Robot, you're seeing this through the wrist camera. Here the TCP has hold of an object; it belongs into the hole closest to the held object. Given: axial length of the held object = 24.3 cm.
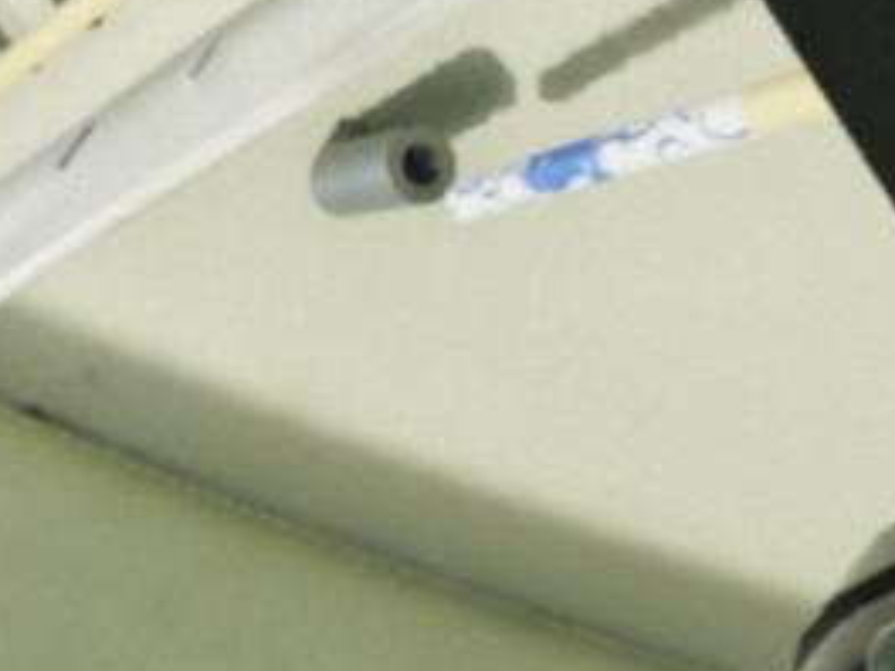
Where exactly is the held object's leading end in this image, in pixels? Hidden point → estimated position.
(460,201)

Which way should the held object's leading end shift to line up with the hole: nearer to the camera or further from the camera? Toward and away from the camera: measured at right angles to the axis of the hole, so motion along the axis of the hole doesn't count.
Nearer

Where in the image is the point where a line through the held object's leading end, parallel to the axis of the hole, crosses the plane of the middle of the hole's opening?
(442,204)

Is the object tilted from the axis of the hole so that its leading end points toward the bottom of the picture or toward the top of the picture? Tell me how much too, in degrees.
5° down

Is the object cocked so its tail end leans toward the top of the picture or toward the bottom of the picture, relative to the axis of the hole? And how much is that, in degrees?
5° up

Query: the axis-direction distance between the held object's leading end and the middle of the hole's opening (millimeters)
6.8

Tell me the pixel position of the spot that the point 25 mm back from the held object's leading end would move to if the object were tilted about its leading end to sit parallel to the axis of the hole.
(532,190)

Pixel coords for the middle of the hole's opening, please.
(421,164)

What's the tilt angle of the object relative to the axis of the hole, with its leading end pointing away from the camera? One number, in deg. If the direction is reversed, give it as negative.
-7

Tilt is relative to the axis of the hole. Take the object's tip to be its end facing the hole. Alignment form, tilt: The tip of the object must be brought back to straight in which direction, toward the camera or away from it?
The tip must be brought back 7° away from the camera.

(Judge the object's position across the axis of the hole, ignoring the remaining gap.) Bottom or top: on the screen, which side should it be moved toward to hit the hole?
top

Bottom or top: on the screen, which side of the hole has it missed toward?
bottom

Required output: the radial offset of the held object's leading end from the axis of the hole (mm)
7.9
